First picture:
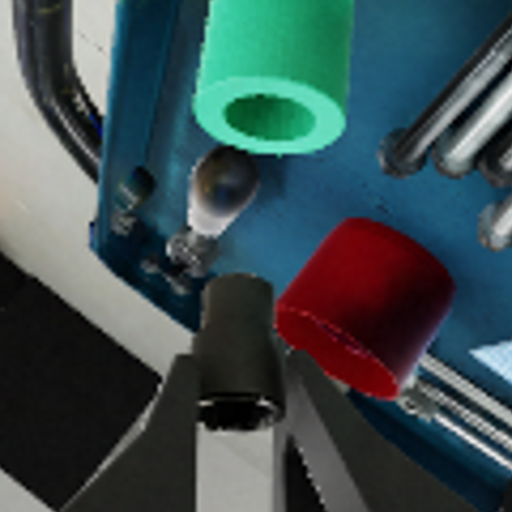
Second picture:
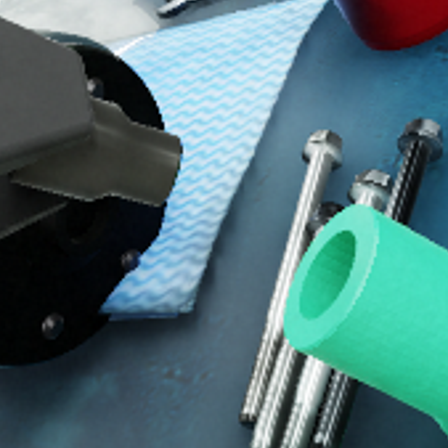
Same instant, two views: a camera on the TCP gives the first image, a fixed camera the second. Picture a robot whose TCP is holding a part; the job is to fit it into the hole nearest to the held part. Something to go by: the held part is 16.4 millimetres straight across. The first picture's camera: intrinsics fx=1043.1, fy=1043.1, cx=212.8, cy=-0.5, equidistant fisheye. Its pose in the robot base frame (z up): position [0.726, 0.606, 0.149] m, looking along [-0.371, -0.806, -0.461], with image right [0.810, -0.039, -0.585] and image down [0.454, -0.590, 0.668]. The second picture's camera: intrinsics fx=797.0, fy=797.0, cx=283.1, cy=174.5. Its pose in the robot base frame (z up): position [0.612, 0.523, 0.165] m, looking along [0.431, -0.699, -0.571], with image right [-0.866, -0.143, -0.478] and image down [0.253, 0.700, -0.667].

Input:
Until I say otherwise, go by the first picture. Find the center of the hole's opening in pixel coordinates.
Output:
(269, 118)
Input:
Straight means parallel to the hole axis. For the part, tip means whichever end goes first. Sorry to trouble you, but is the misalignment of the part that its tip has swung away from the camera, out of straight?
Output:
Yes
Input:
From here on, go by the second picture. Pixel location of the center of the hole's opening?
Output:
(326, 274)
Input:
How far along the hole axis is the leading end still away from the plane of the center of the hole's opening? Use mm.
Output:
34.0 mm
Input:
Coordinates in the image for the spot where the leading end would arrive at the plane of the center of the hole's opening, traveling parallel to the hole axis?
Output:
(333, 259)
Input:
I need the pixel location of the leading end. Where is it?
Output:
(170, 171)
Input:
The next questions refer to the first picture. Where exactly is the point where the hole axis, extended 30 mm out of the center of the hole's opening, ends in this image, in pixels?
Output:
(251, 264)
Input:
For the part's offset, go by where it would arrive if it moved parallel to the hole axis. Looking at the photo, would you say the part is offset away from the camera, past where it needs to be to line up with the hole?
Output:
Yes
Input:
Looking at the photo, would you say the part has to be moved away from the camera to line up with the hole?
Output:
No
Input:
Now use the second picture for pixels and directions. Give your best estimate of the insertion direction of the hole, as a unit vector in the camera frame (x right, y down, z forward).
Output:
[0.83, 0.47, 0.30]
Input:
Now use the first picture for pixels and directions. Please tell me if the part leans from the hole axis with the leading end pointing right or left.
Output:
left
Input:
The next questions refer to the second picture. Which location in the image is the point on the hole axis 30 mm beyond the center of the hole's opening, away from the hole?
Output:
(183, 198)
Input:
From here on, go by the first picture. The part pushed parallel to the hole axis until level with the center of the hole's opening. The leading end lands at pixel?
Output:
(260, 124)
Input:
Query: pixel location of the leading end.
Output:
(239, 289)
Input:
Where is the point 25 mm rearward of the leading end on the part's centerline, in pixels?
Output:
(235, 416)
